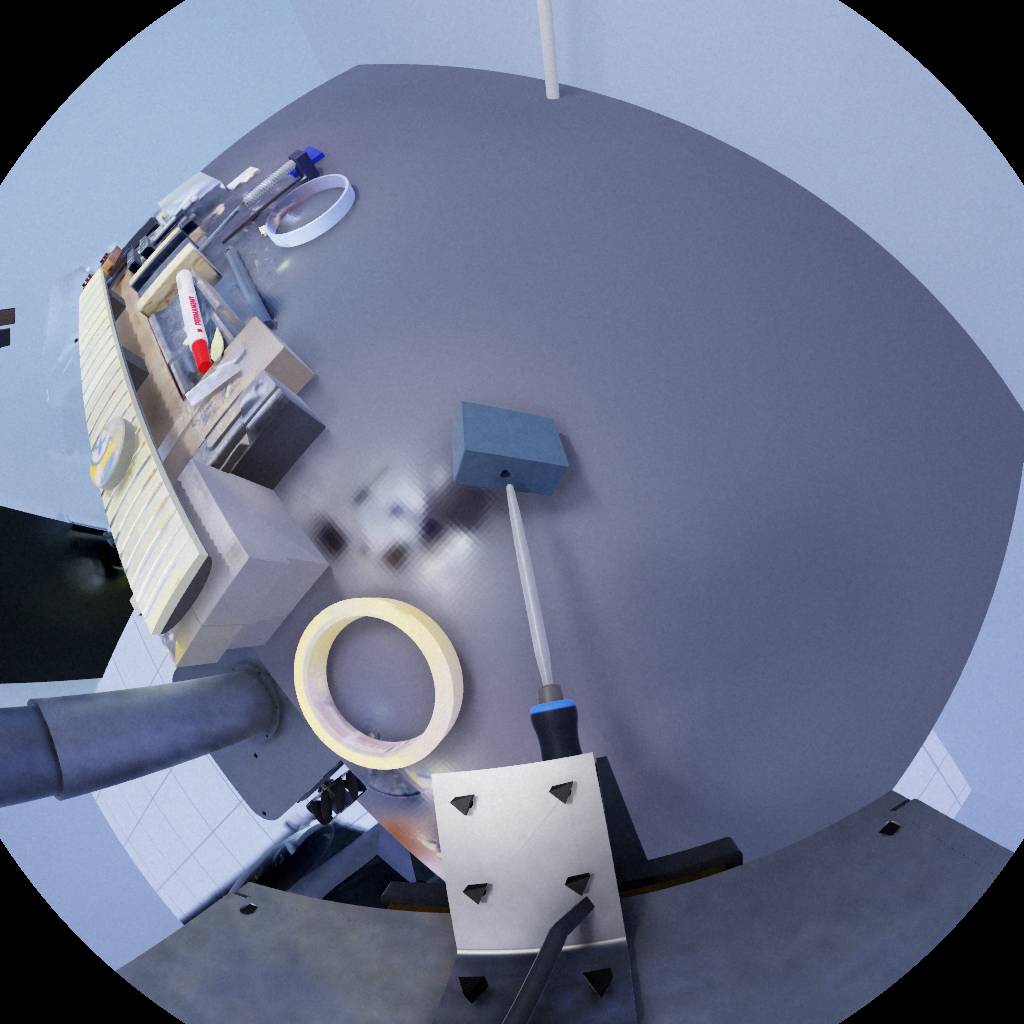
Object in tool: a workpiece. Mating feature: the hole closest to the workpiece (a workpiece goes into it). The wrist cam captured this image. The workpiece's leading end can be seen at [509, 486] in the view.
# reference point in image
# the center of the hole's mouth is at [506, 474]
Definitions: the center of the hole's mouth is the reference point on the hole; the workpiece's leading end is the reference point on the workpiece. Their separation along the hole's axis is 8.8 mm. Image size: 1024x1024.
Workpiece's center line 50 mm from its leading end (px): [528, 584]
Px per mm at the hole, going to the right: 2.0
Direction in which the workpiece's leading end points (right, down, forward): [-0.17, -0.86, 0.48]
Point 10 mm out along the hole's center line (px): [508, 488]
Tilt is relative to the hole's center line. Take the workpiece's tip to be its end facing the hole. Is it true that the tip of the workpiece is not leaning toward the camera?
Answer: No
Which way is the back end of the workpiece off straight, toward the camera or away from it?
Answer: Away from the camera, by 11°.
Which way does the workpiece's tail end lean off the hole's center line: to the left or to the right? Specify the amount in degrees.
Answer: Right, 1°
